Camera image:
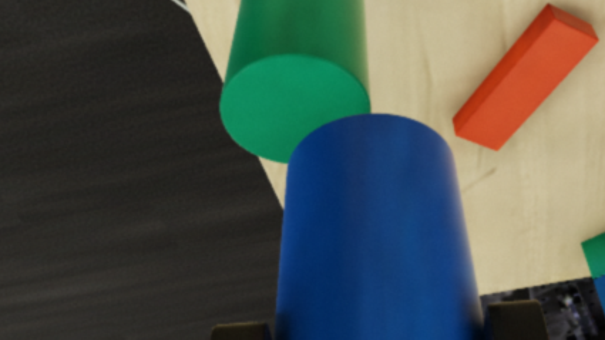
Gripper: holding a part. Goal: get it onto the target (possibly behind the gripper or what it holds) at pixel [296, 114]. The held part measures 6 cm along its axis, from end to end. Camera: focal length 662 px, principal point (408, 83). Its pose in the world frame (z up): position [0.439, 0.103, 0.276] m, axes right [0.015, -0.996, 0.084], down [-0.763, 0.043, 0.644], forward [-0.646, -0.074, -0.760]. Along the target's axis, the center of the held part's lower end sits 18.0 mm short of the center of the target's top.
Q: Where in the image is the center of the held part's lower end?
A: (371, 172)
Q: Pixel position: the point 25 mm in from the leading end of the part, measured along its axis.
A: (378, 300)
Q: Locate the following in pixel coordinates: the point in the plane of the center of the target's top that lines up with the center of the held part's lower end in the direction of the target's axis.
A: (368, 103)
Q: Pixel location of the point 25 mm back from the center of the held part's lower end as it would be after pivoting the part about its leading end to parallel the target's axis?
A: (379, 299)
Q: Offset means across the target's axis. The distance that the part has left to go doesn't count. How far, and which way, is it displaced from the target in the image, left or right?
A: 14 mm right
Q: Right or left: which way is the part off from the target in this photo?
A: It's off to the right.
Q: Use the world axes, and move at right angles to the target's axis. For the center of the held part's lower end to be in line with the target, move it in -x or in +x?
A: -x
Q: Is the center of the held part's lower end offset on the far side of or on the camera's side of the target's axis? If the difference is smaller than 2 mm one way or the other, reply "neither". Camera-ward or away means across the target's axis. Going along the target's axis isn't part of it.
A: camera's side
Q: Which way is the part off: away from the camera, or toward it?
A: toward
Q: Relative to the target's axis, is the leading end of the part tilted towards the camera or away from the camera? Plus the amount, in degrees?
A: towards, 1 degree
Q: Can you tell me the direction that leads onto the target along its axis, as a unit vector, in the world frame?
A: [0.00, 0.00, -1.00]
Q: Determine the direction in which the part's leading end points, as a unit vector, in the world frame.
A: [0.01, 0.00, -1.00]
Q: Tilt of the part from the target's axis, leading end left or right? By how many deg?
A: 0 degrees
